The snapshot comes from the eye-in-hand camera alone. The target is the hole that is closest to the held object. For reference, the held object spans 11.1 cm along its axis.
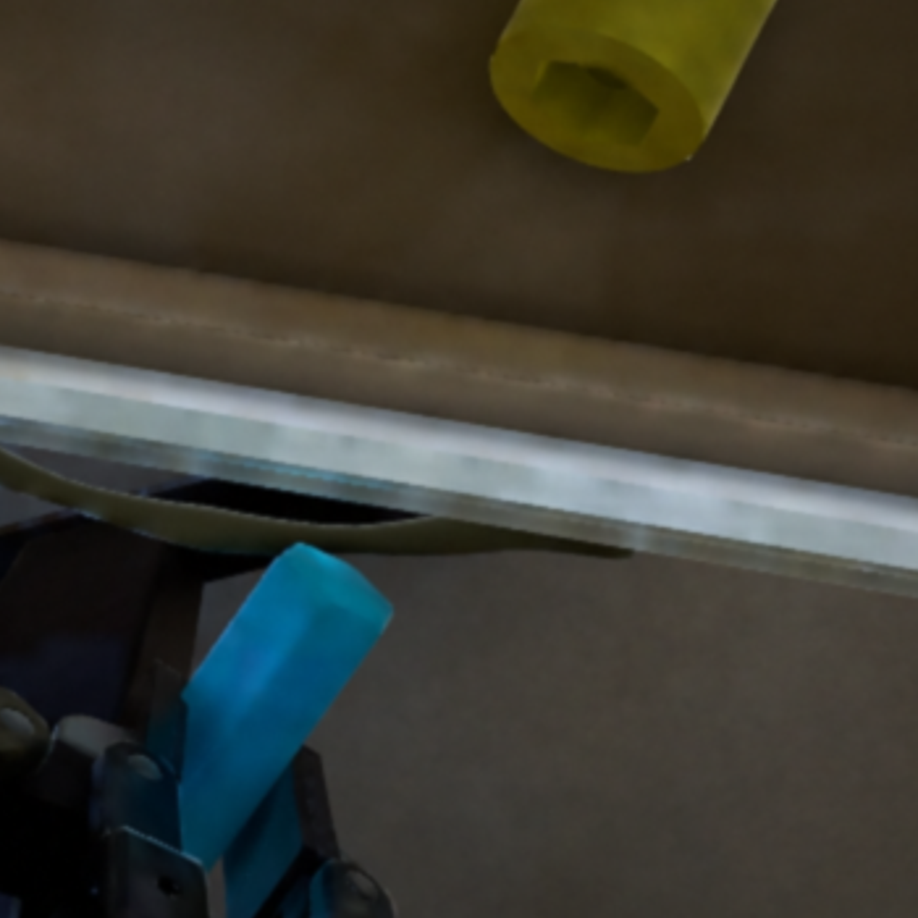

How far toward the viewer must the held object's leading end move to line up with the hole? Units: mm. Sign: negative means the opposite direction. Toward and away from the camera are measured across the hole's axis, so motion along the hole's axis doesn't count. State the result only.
-2.6
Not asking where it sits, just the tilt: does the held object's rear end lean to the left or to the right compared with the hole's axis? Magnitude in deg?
7° left
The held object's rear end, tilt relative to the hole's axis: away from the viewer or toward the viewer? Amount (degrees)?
24° away
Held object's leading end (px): [342, 578]
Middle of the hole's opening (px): [592, 104]
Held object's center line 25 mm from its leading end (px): [260, 696]
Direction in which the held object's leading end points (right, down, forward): [0.50, -0.80, -0.31]
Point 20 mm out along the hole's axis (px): [539, 204]
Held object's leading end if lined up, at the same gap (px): [341, 579]
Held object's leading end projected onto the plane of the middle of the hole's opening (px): [596, 96]
